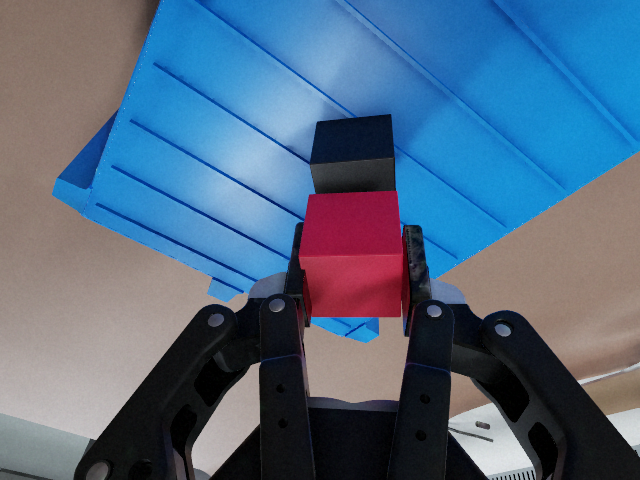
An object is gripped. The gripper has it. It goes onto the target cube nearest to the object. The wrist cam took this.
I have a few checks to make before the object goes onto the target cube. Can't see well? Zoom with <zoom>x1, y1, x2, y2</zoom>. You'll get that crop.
<zoom>230, 100, 470, 340</zoom>
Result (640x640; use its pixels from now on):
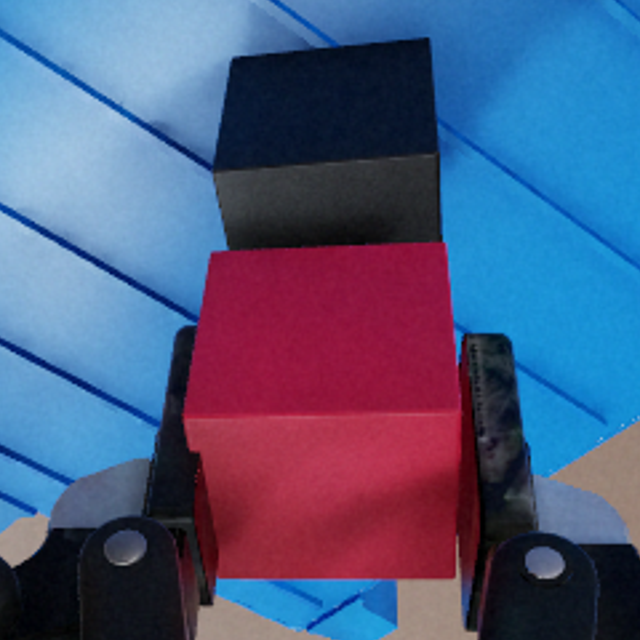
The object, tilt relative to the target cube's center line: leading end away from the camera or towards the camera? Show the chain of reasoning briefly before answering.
If it were straight, the object would be seen about 43° from end-on
It's seen about 41° from end-on
Its back end leans 43 - 41 = 2° towards the camera, so its leading end points away from the camera
Answer: away
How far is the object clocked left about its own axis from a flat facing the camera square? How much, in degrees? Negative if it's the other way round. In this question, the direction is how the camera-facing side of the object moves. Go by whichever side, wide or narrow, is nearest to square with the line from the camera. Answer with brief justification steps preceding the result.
Across its leading end, its midline runs from (224, 337) to (444, 330)
Square to the camera, that would run from (223, 330) to (444, 337)
So it's rolled about 5° left
Answer: 5
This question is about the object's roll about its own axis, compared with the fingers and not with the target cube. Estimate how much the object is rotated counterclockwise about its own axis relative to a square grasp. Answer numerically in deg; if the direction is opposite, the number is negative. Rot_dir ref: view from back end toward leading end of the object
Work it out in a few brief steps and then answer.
Across its leading end, its midline runs from (224, 337) to (444, 330)
Square in the fingers, that would run from (223, 335) to (444, 332)
So it's rolled about 1° counterclockwise
Answer: 1
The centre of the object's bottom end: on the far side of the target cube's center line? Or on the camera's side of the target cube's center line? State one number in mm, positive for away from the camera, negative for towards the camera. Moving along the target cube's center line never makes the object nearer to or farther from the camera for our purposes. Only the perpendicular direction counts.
6.0
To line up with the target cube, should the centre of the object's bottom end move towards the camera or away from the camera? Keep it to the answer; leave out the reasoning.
towards
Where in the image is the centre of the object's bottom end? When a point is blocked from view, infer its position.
(333, 333)
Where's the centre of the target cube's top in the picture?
(333, 250)
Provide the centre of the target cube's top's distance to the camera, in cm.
17.9 cm
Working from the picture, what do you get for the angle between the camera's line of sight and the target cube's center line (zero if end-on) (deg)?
39
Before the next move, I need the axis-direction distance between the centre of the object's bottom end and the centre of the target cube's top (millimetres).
13.5
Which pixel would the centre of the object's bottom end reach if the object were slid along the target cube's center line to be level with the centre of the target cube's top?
(334, 278)
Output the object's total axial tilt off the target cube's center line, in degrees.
2
